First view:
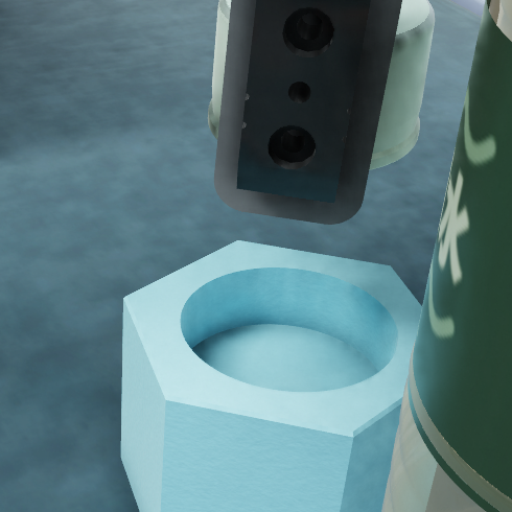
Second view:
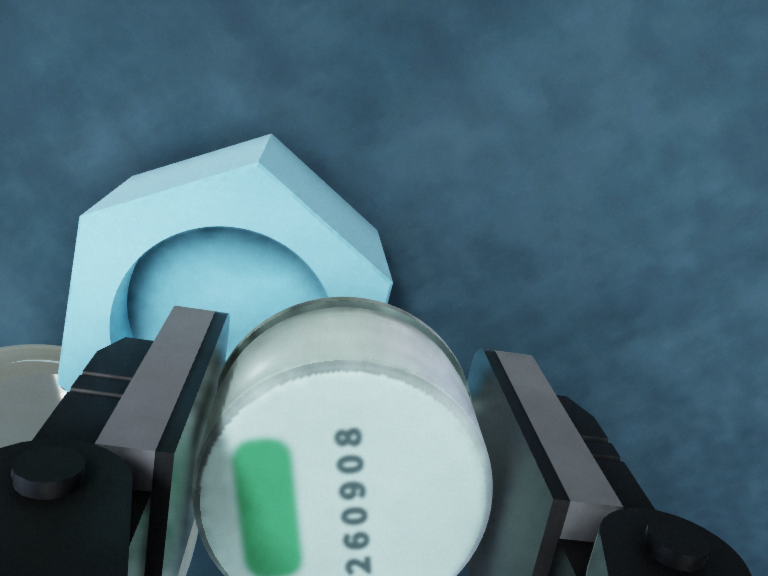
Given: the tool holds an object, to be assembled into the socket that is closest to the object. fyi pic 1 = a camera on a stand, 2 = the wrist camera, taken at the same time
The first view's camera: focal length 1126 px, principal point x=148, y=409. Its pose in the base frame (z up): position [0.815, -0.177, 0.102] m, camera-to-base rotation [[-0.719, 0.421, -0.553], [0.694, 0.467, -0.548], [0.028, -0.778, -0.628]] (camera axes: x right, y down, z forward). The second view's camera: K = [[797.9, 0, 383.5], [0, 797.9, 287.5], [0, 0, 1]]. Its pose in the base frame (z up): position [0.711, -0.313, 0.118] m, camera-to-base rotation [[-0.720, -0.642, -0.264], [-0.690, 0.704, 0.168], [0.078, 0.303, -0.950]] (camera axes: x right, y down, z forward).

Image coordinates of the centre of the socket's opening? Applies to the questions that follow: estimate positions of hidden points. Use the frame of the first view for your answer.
x=288, y=325
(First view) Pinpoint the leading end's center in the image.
x=312, y=125
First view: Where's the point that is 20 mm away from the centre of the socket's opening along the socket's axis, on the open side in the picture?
x=302, y=217
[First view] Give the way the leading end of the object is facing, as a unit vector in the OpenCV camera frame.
[-0.02, 0.77, 0.64]
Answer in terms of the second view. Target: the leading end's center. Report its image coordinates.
x=342, y=418
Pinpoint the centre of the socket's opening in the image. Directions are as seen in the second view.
x=223, y=334
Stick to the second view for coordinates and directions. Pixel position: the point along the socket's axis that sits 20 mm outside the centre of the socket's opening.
x=207, y=387
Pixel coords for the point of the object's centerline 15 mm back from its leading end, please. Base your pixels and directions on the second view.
x=343, y=478
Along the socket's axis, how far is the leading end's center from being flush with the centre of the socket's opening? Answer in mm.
27 mm
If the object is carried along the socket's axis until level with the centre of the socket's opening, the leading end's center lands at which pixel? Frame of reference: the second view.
x=337, y=343
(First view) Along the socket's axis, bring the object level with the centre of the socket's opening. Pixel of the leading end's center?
x=294, y=267
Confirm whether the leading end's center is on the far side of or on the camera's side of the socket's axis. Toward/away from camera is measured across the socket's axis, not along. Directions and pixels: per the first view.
far side
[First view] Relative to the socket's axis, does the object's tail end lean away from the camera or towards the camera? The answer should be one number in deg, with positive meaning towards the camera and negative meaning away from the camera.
1
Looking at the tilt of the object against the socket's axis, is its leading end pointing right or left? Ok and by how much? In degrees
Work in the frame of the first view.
0 deg
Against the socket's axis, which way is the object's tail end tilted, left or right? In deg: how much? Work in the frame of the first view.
0 deg
